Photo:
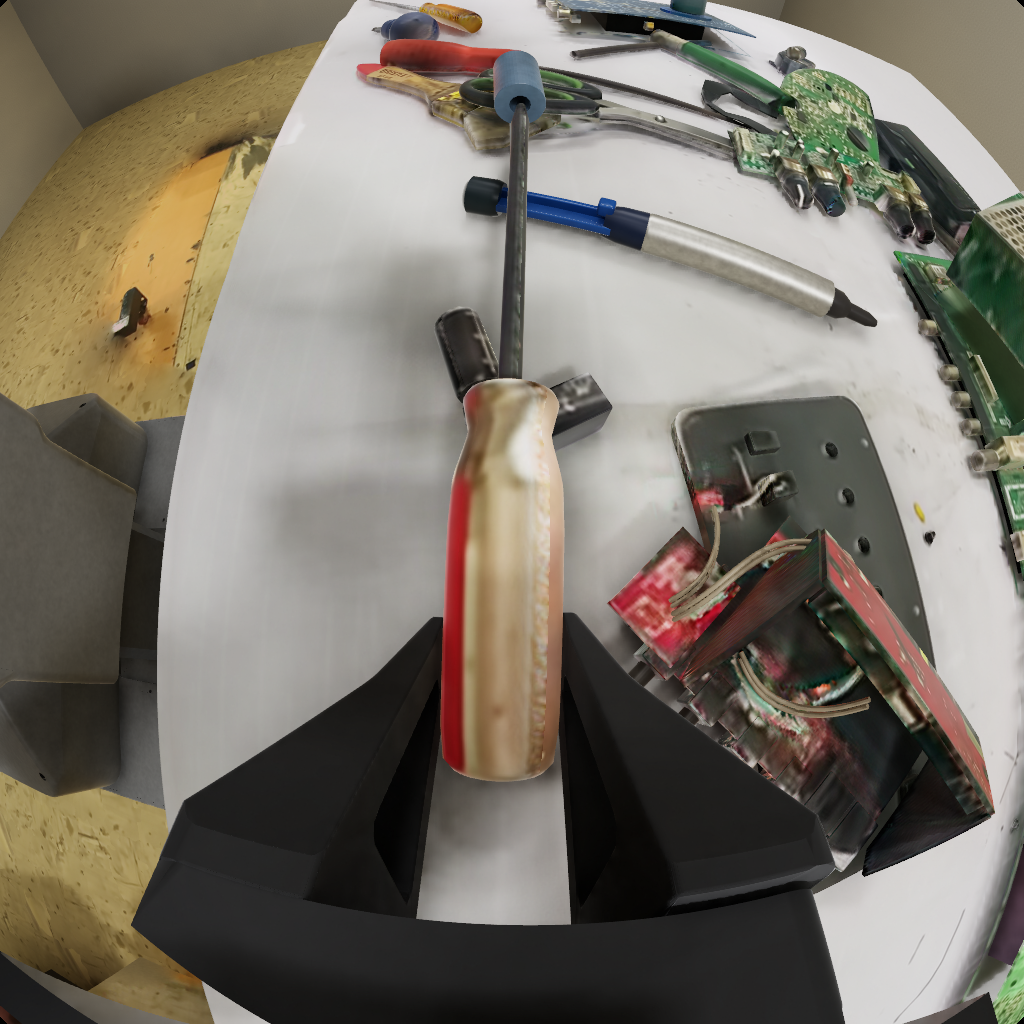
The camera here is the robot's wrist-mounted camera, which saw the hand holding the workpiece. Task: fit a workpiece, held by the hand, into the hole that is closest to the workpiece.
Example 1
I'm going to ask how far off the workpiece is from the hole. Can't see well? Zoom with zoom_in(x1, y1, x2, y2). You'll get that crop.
zoom_in(470, 60, 570, 160)
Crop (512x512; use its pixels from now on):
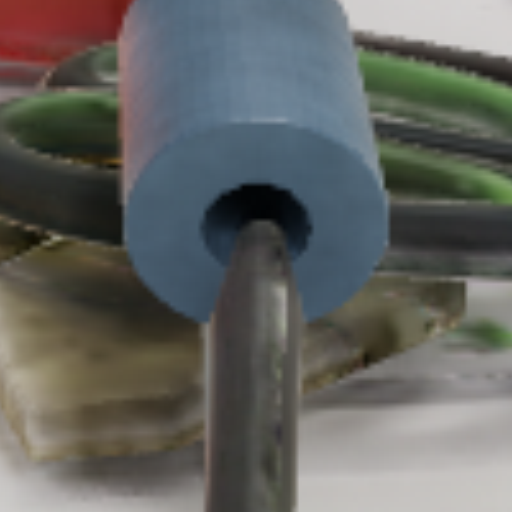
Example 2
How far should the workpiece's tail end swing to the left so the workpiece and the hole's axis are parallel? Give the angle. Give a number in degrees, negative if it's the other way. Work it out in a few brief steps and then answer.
Leading end at (261, 235)
30 mm back along its center line: (250, 457)
If it were straight, that would be at (281, 422)
The difference has a component of 35.2 px to the left
At about 15.21 px/mm, that's 35.2 / 15.21 = 2.3 mm
Its tail end leans asin(2.3 / 30) = 4° that way, so its leading end points to the right
So: -4
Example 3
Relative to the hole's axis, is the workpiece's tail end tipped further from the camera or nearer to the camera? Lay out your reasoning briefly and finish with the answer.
Leading end at (261, 235)
30 mm back along its center line: (250, 457)
If it were straight, that would be at (281, 422)
The difference has a component of 33.5 px further from the camera
At about 11.89 px/mm, that's 33.5 / 11.89 = 2.8 mm
Its tail end leans asin(2.8 / 30) = 5° that way, so its leading end points nearer to the camera
So: further
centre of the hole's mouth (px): (256, 228)
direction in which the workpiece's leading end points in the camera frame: [0.03, -0.98, 0.19]
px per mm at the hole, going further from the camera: 10.8
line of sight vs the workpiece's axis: 32°
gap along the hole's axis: 2.3 mm
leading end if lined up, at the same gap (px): (258, 240)
